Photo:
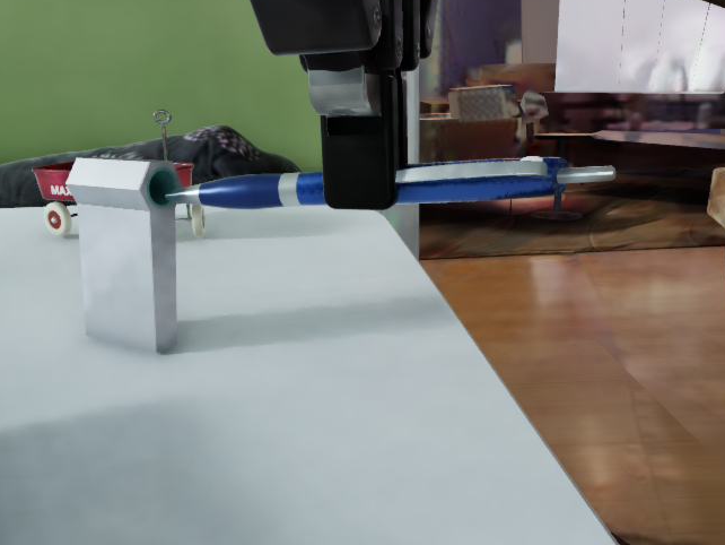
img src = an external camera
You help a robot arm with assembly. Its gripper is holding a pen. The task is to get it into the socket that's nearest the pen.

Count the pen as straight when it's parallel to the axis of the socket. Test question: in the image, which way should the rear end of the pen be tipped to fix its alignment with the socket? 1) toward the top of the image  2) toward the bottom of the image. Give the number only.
2
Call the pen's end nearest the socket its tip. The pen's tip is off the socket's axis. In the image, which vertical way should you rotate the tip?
Up
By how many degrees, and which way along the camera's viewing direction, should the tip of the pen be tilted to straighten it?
7.3° away from the camera
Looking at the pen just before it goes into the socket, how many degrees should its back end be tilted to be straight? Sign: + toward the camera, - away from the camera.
+7.3°
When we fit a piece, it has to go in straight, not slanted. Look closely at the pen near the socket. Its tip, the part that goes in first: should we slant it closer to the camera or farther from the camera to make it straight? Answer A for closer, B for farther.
B
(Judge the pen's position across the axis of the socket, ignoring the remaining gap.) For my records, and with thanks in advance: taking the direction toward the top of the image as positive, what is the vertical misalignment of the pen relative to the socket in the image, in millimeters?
-2.7 mm
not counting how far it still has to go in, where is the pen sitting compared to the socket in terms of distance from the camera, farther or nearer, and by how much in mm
farther, 2.3 mm
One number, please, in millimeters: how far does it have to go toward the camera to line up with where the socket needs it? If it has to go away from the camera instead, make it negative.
+2.3 mm
